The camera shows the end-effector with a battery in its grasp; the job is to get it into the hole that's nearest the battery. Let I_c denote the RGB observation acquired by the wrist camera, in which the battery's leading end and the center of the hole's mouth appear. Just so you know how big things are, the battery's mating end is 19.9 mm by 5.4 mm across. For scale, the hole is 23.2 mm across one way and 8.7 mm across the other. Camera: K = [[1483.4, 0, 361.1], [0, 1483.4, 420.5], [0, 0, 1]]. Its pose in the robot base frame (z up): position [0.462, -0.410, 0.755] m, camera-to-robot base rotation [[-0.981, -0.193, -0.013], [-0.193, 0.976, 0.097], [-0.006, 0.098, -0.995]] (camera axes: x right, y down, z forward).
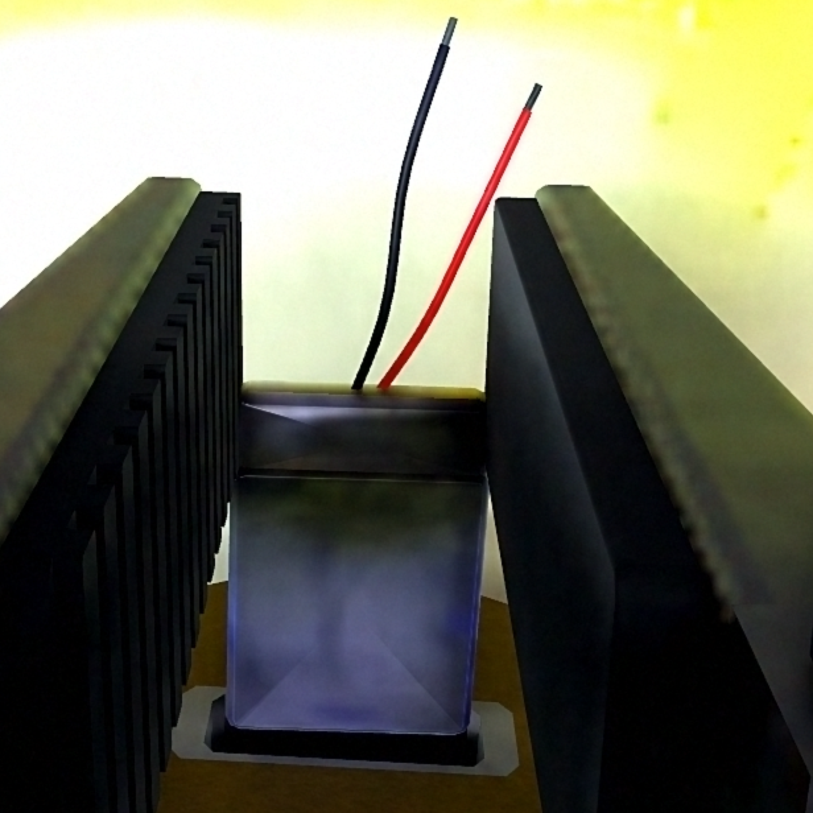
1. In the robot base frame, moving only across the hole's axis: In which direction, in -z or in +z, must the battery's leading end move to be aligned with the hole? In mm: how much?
-z, 1.4 mm
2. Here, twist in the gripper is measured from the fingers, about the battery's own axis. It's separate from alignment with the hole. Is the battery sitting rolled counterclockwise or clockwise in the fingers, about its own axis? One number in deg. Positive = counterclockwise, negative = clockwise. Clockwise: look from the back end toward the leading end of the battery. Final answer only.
2
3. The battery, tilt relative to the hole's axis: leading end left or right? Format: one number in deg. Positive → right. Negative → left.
0
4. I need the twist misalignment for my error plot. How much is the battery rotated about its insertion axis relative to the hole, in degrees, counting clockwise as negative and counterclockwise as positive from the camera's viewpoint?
2°
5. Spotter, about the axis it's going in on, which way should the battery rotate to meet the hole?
Clockwise
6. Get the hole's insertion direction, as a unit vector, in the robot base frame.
[-0.13, 0.95, -0.29]
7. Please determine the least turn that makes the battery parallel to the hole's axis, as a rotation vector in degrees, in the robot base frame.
[-1, 0, 0]
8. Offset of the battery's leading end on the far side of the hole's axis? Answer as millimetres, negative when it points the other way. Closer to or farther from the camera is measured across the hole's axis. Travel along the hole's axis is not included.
-1.5
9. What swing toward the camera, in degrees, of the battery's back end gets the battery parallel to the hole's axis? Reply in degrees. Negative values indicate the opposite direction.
1
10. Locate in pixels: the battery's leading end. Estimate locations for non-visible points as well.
[347, 719]
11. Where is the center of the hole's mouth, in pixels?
[345, 729]
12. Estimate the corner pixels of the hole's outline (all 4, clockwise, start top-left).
[213, 693], [479, 708], [485, 767], [201, 751]
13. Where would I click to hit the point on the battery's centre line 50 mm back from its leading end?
[378, 112]
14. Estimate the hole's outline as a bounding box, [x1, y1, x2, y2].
[201, 693, 485, 767]
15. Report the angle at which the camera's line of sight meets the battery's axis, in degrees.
58°
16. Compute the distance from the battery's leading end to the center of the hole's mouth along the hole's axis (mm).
2.0 mm
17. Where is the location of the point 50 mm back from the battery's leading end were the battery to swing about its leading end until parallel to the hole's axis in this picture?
[381, 115]
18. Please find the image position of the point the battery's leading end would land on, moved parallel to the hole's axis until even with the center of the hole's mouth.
[346, 739]
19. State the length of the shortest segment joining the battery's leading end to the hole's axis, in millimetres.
1.5 mm
